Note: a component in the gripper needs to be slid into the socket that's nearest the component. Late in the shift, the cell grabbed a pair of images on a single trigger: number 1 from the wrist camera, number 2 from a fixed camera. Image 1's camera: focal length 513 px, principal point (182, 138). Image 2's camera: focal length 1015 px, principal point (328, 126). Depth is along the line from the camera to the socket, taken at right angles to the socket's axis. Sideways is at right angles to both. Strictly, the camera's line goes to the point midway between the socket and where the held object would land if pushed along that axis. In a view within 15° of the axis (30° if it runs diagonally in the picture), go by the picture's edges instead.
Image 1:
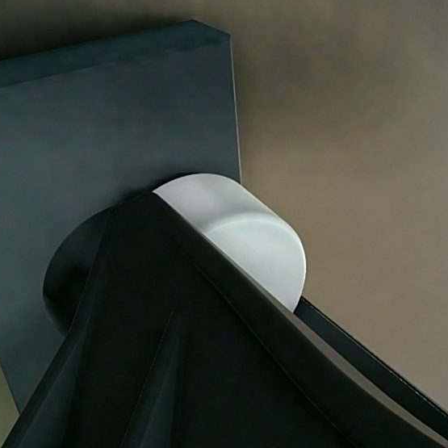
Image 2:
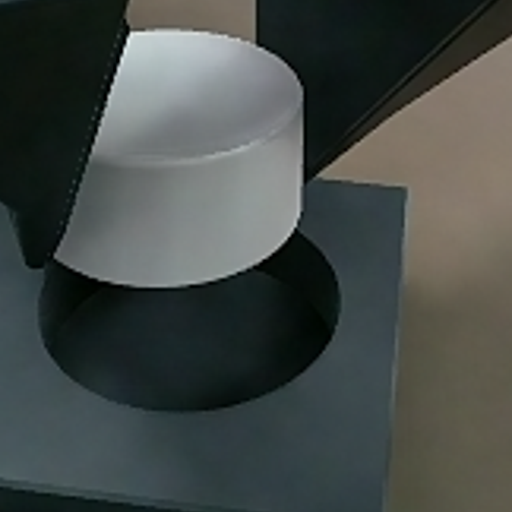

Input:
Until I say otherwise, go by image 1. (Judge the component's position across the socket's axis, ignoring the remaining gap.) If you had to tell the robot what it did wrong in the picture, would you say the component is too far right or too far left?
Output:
I'd say it's too far right.

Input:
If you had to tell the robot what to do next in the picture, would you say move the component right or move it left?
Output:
I'd say move it left.

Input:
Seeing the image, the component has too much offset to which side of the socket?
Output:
The right

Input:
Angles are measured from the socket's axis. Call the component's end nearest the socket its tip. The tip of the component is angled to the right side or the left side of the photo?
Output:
It is angled to the left side.

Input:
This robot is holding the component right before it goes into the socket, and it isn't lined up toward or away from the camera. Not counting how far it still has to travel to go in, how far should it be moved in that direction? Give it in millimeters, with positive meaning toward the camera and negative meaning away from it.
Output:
-2 mm

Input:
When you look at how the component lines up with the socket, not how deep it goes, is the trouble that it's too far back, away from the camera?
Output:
No

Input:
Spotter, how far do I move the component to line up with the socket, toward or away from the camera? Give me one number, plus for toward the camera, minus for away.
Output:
-2 mm
